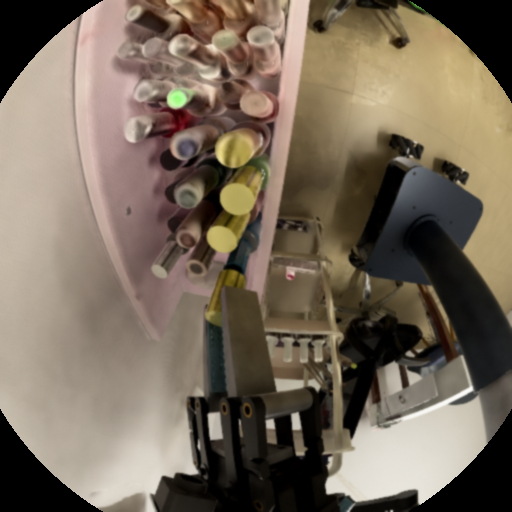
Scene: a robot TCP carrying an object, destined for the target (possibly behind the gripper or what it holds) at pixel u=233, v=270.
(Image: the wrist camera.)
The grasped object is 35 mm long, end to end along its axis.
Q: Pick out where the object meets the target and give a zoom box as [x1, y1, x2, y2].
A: [180, 240, 290, 350]
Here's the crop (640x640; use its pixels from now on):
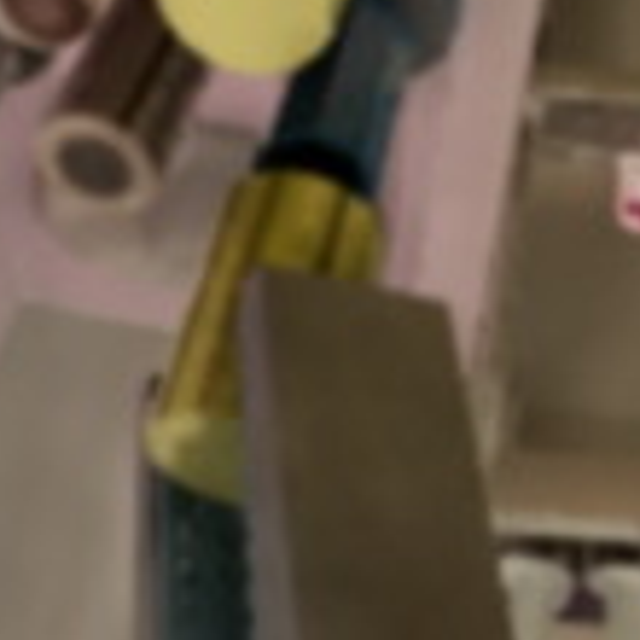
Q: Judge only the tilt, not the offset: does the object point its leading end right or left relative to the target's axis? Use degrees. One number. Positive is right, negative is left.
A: -1
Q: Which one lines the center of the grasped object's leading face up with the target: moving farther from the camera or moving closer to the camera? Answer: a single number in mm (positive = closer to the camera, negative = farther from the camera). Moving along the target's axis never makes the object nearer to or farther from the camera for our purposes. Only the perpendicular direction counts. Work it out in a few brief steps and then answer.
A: Leading end at (301, 227), target at (314, 178)
Gap along the axis ≈ 3.7 mm
Pushed straight on, it lands at (307, 207)
Its miss has a component of 29.0 px farther from the camera
Scale that way ≈ 5.5 px/mm
Offset = 29.0 / 5.5 = 5.3 mm
Final answer: 5.3
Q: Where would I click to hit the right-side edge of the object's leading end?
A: (380, 251)
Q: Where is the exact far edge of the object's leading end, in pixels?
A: (286, 275)
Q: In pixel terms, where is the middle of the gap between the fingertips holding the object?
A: (286, 376)
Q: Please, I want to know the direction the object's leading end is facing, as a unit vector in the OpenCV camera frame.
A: [0.13, -0.66, 0.73]
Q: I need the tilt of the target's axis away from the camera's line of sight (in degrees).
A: 45°
